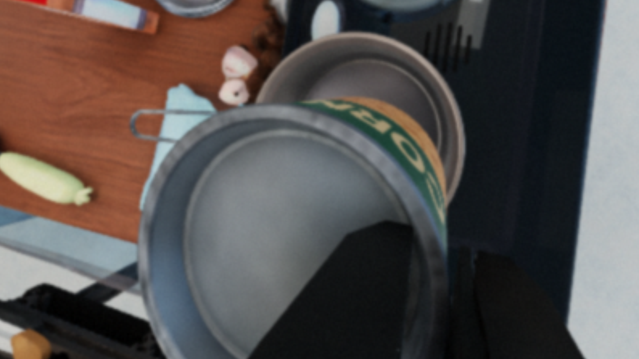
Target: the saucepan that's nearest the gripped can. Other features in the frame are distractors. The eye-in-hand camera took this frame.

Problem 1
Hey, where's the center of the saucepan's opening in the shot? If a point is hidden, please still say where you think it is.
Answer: (349, 143)

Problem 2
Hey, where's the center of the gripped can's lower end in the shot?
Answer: (355, 184)

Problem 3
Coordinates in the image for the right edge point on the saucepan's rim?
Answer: (457, 145)

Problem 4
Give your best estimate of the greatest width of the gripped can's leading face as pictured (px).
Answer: 180

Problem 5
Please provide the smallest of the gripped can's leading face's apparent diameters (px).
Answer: 165

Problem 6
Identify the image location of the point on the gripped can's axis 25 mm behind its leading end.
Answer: (330, 212)

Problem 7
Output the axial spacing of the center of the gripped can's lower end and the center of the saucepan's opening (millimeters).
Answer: 18

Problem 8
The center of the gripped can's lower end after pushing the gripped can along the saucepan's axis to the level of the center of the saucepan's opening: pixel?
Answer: (365, 173)

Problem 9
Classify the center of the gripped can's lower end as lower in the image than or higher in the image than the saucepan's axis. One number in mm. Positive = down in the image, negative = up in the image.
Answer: +13

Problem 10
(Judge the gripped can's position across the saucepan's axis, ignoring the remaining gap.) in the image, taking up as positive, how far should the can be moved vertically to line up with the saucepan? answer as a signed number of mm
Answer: +13 mm

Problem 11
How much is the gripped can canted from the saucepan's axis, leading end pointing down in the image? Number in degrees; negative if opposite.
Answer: -4

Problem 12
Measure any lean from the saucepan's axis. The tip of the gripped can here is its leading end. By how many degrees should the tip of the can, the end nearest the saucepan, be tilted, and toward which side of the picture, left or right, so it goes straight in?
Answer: 3° to the left
